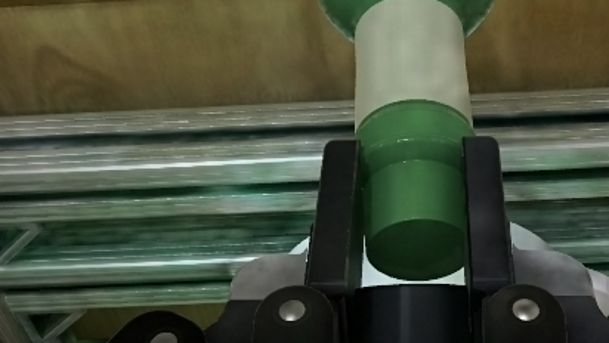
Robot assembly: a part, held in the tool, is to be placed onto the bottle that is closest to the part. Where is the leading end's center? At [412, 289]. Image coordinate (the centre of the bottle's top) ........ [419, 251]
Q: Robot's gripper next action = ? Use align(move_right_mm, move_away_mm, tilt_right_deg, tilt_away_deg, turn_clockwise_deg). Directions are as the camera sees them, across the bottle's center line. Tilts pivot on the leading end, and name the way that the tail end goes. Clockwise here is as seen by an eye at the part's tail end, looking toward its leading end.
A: align(1.6, 0.0, 1, -27, 0)
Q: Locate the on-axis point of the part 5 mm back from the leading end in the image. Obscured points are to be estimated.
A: [413, 319]
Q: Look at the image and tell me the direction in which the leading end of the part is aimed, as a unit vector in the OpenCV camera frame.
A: [-0.02, -0.93, 0.36]
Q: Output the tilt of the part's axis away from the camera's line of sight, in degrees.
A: 85
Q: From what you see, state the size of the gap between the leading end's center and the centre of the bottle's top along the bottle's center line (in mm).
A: 7.9
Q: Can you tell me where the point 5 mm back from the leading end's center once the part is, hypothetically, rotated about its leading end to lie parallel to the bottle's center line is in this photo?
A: [413, 315]
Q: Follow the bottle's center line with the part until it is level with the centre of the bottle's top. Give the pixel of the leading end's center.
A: [411, 252]
